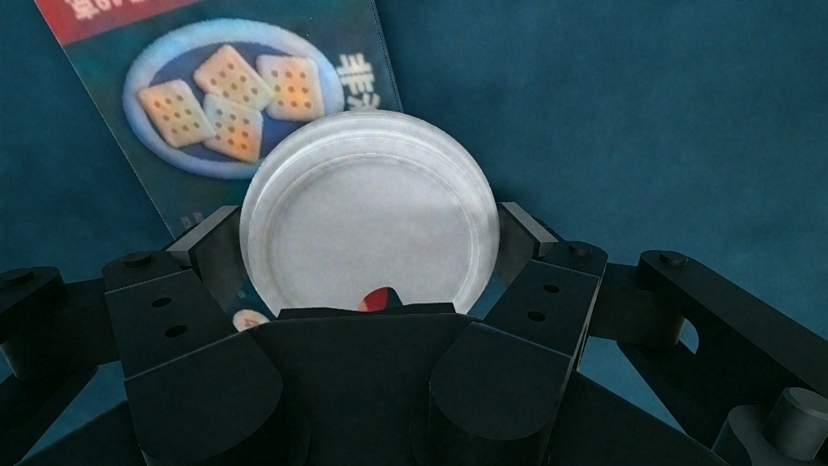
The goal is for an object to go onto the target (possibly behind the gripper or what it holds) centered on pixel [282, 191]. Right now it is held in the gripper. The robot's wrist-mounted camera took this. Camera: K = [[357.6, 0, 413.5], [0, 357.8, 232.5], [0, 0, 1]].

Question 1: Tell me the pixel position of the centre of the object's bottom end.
x=374, y=241

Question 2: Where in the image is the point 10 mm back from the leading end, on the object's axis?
x=374, y=254

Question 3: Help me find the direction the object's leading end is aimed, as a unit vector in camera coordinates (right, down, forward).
[-0.09, -0.38, 0.92]

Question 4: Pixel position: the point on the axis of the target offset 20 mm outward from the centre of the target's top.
x=259, y=211

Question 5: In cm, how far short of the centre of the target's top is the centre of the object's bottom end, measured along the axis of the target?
1.39 cm

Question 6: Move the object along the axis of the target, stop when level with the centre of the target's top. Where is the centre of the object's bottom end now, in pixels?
x=378, y=225

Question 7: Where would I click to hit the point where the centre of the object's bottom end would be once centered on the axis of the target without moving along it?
x=267, y=204

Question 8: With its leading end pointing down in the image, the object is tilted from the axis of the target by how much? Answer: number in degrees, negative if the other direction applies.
+1.3

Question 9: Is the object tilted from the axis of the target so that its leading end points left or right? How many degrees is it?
Left, 5.8 degrees

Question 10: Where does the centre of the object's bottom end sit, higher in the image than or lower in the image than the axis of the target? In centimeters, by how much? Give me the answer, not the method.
Lower, 1.27 cm

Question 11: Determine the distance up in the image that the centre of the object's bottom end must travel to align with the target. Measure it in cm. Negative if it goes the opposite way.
+1.27
